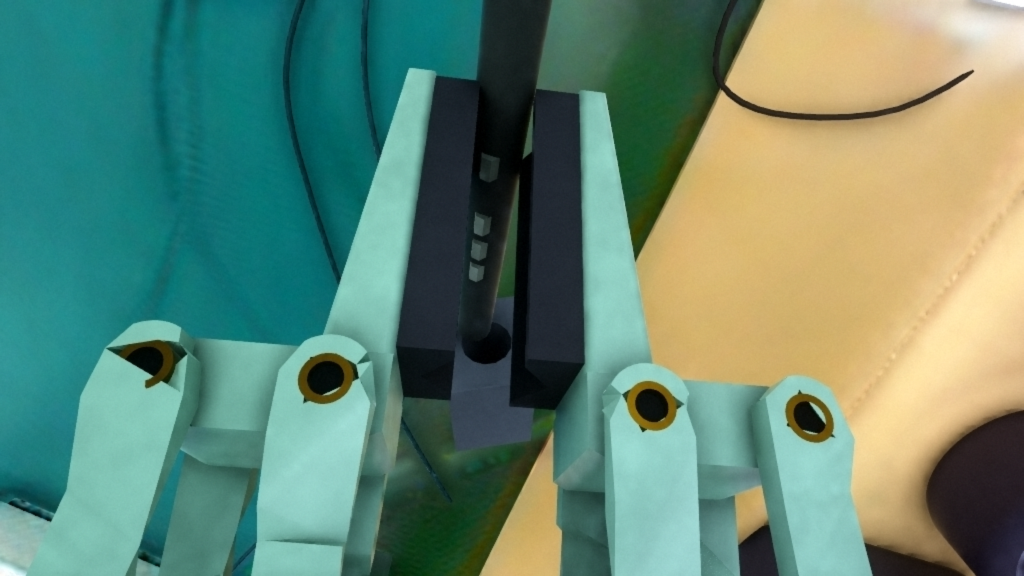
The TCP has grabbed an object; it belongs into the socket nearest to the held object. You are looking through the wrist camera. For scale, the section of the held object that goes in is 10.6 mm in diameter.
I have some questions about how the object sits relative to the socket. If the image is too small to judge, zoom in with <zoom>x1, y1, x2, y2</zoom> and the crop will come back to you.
<zoom>390, 240, 540, 390</zoom>
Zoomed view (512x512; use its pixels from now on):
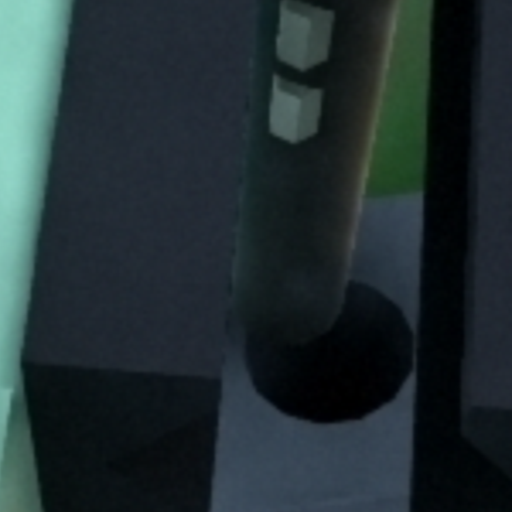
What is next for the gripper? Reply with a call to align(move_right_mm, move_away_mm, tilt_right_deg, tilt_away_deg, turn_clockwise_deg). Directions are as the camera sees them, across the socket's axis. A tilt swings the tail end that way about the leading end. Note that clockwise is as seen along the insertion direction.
align(3.8, -4.8, -5, 6, 0)
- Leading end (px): (284, 301)
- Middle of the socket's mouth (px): (329, 348)
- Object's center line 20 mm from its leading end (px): (299, 187)
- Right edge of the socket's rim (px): (415, 344)
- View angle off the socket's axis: 32.4°
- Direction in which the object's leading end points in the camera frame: [-0.12, 0.52, 0.84]
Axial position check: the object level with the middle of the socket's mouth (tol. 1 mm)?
Yes
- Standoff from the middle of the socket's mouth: 0.8 mm
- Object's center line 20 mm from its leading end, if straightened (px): (276, 166)
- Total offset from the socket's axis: 6.1 mm
